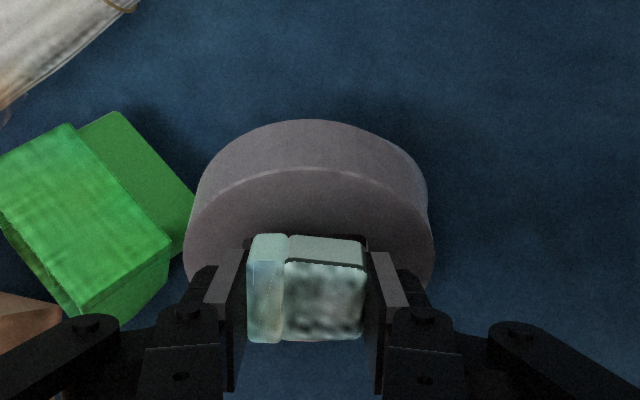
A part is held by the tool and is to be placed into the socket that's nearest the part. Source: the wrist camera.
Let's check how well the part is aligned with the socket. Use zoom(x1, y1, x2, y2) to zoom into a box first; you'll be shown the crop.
zoom(190, 150, 440, 400)
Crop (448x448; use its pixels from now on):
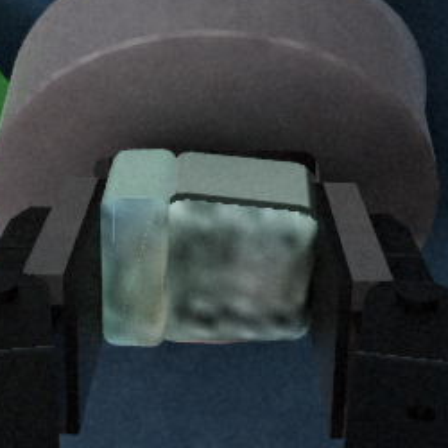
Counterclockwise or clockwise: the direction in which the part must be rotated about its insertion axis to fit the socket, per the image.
counterclockwise
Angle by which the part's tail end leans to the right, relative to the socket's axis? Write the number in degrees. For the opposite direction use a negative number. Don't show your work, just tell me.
0
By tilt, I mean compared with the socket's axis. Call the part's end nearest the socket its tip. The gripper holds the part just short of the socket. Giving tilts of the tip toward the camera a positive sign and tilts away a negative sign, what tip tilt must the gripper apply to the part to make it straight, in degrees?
+21°
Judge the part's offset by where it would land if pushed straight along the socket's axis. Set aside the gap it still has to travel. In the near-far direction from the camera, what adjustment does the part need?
Move it farther from the camera.
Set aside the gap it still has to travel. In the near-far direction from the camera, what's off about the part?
It's too near the camera.
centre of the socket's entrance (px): [213, 211]
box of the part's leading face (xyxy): [114, 146, 310, 282]
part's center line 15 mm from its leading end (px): [210, 261]
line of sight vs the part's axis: 26°
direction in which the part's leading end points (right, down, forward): [-0.01, -0.32, 0.95]
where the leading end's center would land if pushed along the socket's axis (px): [212, 188]
